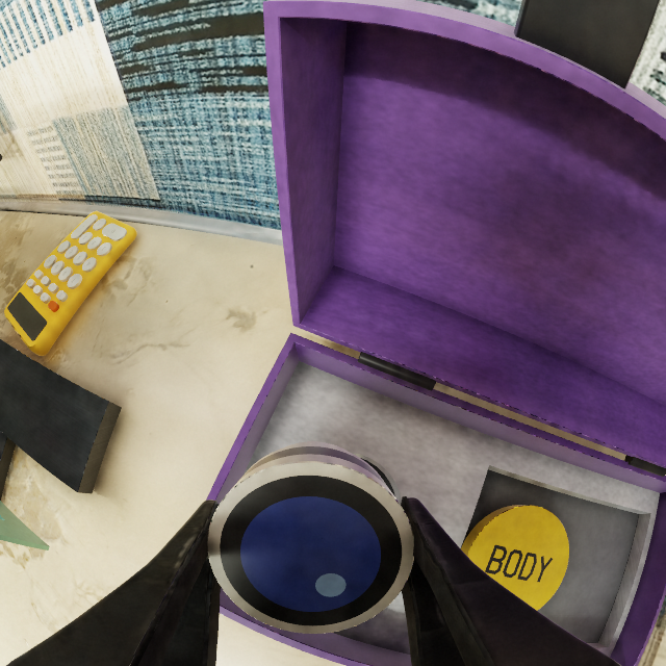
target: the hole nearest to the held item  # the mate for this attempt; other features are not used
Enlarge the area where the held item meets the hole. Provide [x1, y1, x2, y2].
[180, 360, 440, 620]
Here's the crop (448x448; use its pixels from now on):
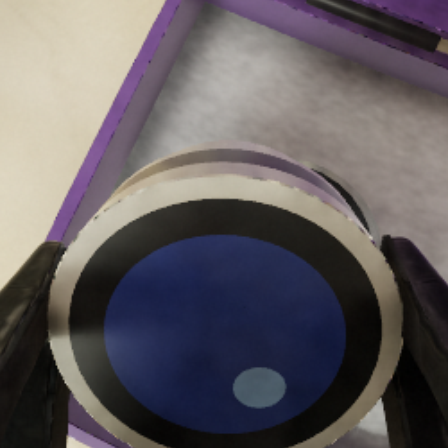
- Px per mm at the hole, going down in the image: 3.5
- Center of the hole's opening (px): (278, 258)
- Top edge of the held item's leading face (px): (229, 139)

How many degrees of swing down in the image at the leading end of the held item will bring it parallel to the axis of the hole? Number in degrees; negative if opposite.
17

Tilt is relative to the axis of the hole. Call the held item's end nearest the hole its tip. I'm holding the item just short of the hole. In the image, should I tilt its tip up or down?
Down

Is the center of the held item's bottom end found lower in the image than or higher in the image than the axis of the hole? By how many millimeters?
Higher, 5.3 mm

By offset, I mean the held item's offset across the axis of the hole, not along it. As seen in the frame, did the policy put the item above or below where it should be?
Above
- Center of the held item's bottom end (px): (229, 245)
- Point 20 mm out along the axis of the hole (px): (280, 264)
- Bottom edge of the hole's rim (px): (278, 358)
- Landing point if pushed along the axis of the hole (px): (235, 240)

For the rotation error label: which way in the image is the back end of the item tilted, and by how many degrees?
Right, 2°

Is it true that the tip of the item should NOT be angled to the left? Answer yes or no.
yes
